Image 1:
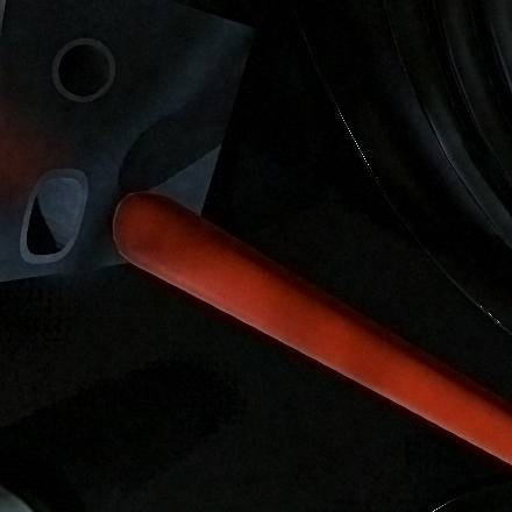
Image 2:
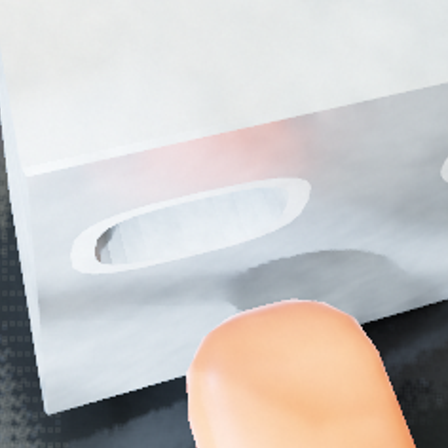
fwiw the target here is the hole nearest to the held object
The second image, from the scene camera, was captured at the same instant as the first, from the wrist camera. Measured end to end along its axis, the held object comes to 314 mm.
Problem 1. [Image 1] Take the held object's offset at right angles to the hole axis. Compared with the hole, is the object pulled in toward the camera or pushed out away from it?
Pushed out
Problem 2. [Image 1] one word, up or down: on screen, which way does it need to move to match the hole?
down
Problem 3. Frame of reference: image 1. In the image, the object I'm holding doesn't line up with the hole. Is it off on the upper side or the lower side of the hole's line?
upper
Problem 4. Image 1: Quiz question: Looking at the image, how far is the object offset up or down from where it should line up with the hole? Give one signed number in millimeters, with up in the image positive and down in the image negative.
+7.2 mm
